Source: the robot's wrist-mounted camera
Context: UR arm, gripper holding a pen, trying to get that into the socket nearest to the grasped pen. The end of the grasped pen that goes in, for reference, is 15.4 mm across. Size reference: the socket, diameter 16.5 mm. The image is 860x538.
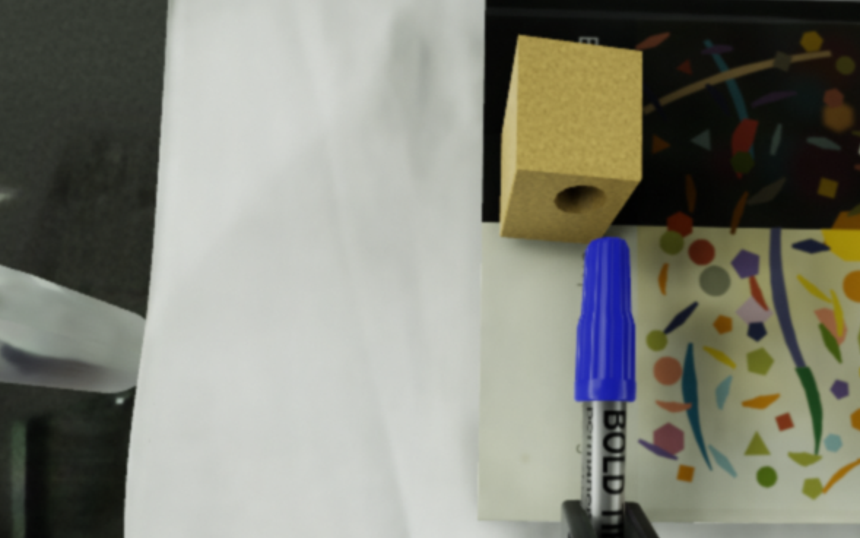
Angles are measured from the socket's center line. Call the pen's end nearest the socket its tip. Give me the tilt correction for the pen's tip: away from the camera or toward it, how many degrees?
Away from the camera, 5°

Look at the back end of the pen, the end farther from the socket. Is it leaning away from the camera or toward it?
Away

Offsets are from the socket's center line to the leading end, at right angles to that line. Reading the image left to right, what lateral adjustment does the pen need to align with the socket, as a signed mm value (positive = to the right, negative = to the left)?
-8.7 mm
